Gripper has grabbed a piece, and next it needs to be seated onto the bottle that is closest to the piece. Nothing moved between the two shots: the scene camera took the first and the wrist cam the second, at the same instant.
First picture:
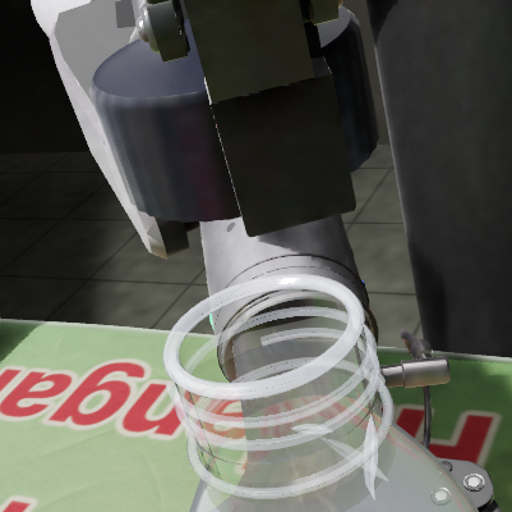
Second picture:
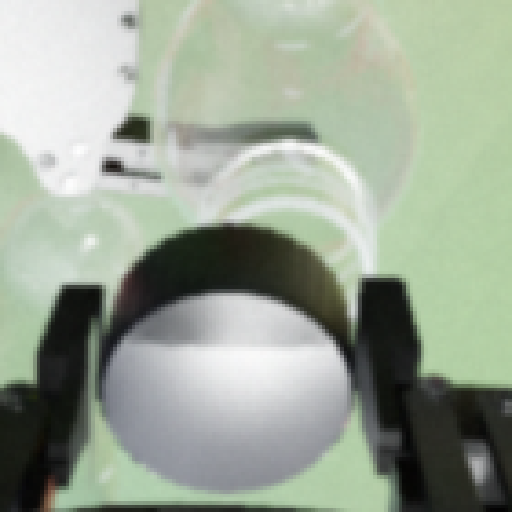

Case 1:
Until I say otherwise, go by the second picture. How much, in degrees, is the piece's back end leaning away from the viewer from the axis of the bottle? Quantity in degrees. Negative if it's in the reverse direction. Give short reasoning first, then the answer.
If it were straight, the piece would be seen about 36° from end-on
It's seen about 36° from end-on
Its back end leans 36 - 36 = 0°
=> 0

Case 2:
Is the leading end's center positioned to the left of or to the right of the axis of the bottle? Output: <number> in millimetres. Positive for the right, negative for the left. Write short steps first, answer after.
Leading end at (230,326), bottle at (287,277)
Gap along the axis ≈ 23.9 mm
Pushed straight on, it lands at (235,249)
Its miss has a component of 52.8 px to the left
Scale that way ≈ 5.33 px/mm
Offset = 52.8 / 5.33 = 9.9 mm
=> -9.9

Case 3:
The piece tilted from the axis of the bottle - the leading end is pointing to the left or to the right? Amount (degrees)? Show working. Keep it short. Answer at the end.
Leading end at (230,326)
10 mm back along its center line: (228,364)
If it were straight, that would be at (228,363)
The difference has a component of 0.4 px to the right
At about 6.26 px/mm, that's 0.4 / 6.26 = 0.1 mm
Its back end leans asin(0.1 / 10) = 1° that way, so its leading end points to the left
=> left, 1°

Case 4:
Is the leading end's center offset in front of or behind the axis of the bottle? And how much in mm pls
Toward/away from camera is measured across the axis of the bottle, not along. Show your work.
The second picture: leading end at (230,326), bottle at (287,277)
The first picture: leading end at (252,157), bottle at (261,326)
Let g be the gap along the axis, d the offset away from the second picture's camera, and s the offset to the right in the second picture
s ≈ -9.9 mm
In the second picture it looks 7.8 mm out along the axis: 0.55 g + 0.83 d + 0.03 s = 7.8
In the first picture it looks 25.5 mm out along the axis: 0.85 g - 0.53 s = 25.5
Solving: g = 23.8 mm, d = -6.0 mm
=> in front, 6.0 mm

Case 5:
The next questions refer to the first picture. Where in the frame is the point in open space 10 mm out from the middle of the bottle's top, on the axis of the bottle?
(245,273)

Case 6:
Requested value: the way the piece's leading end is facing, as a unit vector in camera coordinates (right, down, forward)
[0.20, 0.78, 0.59]

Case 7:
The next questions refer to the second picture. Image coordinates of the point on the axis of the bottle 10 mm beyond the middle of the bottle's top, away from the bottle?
(288,308)

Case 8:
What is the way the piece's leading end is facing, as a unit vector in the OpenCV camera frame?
[-0.03, -0.37, 0.93]

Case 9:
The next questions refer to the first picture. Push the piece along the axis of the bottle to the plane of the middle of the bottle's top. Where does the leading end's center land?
(286,286)

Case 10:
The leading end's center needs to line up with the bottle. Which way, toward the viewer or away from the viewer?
toward

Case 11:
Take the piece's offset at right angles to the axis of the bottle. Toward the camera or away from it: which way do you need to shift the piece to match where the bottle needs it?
Toward
